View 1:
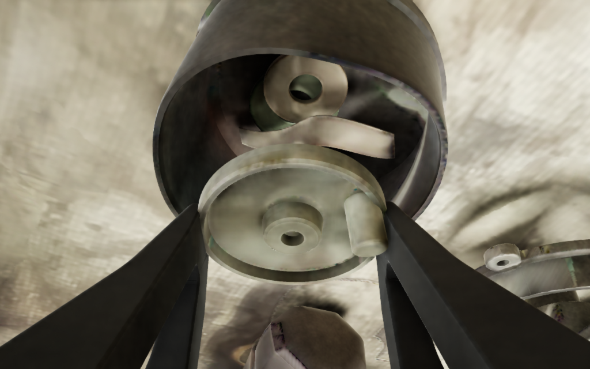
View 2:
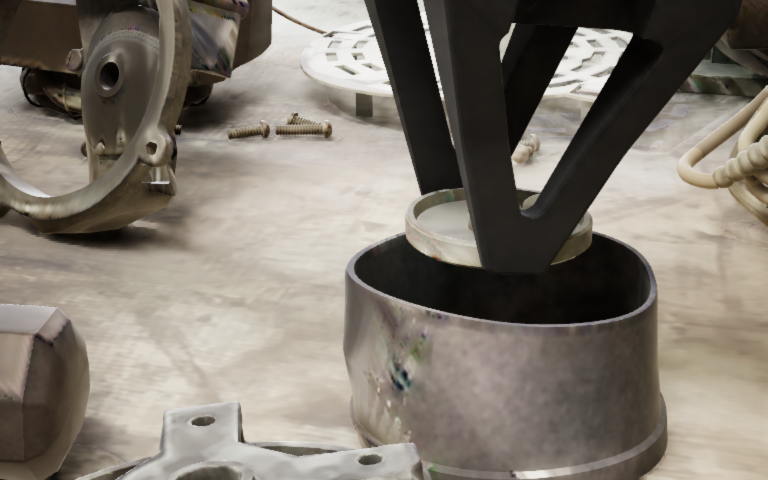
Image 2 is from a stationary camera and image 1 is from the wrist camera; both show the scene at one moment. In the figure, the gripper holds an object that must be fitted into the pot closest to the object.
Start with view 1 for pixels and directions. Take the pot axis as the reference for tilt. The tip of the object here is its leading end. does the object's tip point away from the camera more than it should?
no
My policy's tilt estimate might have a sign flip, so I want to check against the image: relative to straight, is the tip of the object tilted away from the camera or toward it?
The tip is tilted toward the camera.
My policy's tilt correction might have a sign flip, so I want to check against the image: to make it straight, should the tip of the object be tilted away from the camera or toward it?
The tip should be tilted away from the camera.
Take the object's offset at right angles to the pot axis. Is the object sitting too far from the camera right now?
Yes
